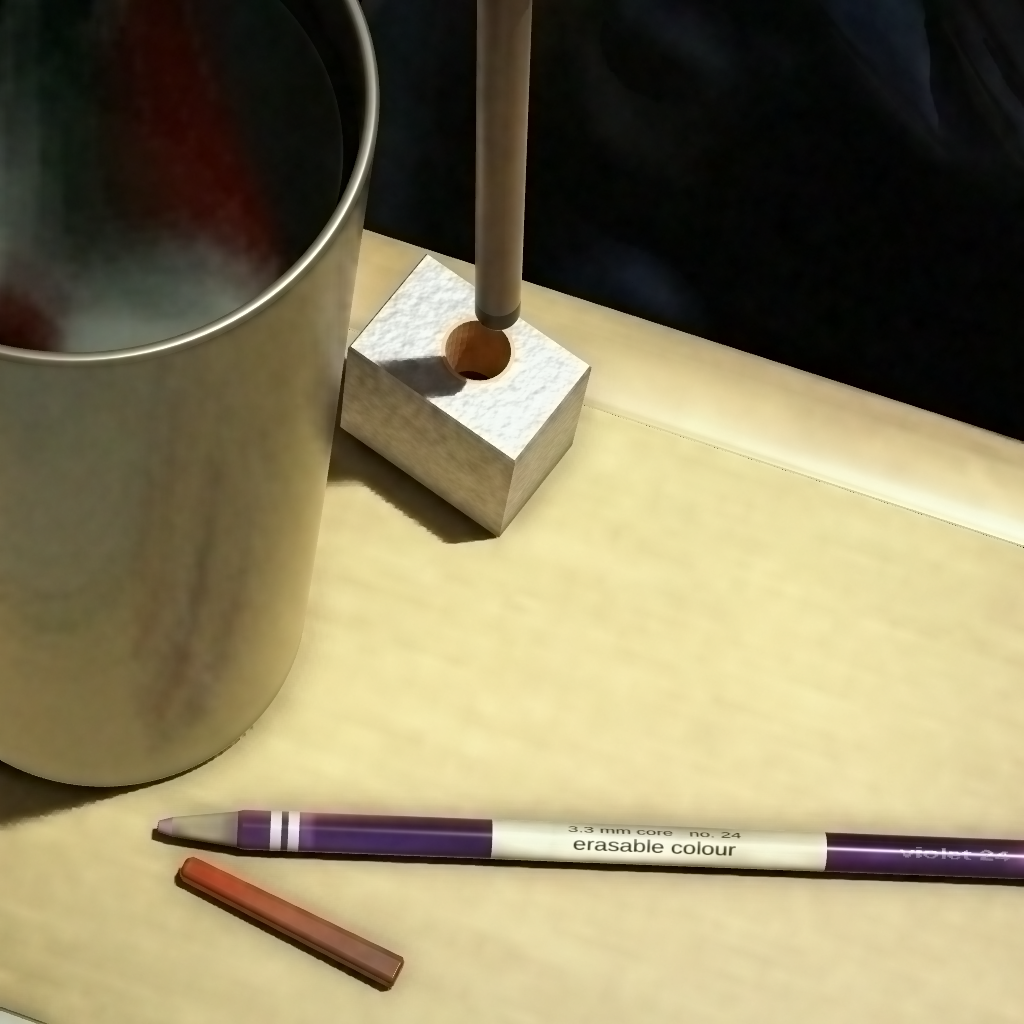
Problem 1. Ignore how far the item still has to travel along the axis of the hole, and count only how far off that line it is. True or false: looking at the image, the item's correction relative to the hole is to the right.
False

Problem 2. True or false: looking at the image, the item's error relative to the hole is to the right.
True

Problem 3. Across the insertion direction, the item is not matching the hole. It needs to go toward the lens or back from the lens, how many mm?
Back from the lens, 4 mm.

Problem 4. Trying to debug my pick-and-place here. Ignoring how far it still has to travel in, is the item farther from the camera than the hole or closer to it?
Closer

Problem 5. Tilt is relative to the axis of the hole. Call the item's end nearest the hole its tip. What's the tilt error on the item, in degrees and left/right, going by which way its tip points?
4° right

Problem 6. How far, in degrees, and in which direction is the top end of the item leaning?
4° to the left

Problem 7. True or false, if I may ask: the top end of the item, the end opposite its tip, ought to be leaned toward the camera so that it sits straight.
False
